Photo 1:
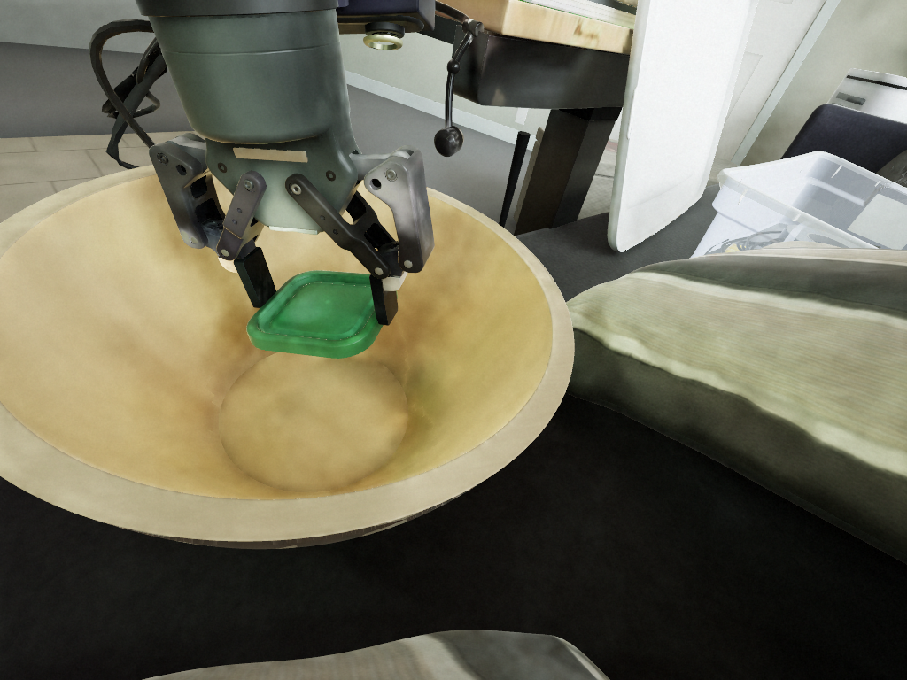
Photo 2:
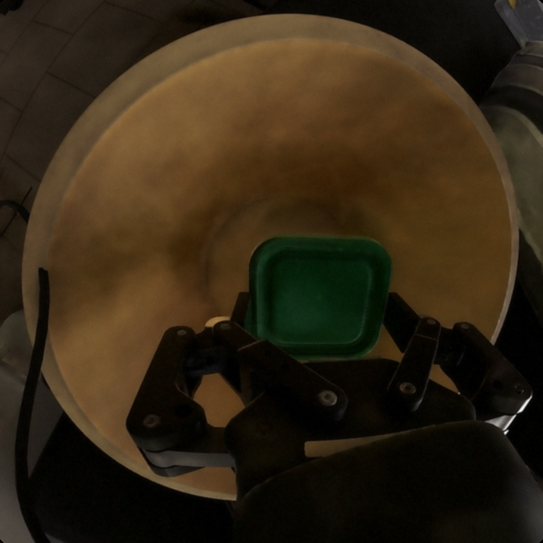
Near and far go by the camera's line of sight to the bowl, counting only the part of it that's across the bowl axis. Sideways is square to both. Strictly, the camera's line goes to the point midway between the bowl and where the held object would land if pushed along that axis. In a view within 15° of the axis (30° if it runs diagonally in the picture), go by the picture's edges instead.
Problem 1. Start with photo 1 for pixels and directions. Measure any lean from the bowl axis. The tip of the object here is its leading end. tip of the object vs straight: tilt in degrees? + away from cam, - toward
-4°

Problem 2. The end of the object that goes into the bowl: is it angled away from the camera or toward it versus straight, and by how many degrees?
Toward the camera, 4°

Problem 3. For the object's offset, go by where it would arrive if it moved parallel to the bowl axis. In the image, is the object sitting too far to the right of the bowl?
Yes

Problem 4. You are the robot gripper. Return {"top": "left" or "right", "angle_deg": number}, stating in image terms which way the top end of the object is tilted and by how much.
{"top": "left", "angle_deg": 13}

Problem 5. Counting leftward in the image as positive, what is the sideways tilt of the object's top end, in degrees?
13°

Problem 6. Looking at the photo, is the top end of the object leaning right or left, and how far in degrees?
Left, 13°

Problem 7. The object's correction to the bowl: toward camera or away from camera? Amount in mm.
Toward camera, 13.3 mm.

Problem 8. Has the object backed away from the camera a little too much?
Yes

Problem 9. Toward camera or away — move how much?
13.3 mm toward the camera.
